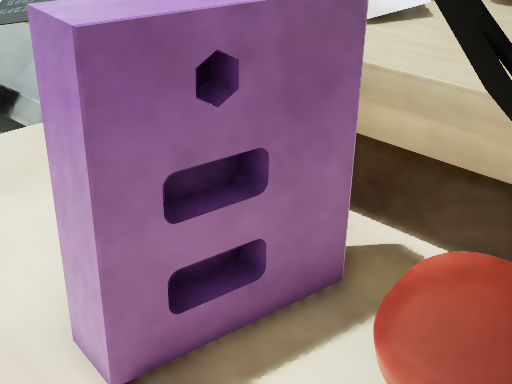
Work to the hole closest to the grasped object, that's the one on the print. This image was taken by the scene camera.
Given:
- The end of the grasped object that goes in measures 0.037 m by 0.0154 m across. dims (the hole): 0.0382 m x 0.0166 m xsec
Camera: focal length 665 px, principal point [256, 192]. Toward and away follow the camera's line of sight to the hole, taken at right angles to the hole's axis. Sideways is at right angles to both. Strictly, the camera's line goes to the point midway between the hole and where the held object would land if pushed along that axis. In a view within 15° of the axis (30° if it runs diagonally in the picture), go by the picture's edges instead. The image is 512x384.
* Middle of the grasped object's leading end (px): [396, 296]
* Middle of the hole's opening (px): [218, 184]
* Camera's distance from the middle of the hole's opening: 19.9 cm
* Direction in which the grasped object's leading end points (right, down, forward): [-0.69, -0.38, 0.61]
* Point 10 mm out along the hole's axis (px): [238, 197]
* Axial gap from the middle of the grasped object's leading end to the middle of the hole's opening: 69.5 mm
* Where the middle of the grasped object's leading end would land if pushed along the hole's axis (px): [219, 184]
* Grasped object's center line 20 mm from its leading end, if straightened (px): [470, 343]
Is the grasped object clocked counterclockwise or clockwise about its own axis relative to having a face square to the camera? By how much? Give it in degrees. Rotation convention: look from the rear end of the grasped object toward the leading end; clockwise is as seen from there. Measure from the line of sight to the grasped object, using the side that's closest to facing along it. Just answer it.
Clockwise, 29°
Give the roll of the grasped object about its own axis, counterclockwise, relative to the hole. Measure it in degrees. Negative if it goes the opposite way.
21
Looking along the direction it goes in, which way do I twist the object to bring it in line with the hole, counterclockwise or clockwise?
Twist it 21° clockwise.
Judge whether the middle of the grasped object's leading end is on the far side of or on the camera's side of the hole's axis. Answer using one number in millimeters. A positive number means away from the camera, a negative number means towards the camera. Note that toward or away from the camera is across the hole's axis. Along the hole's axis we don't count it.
0.4
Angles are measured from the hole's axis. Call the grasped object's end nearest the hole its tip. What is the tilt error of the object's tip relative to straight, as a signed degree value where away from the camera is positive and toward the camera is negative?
-7°
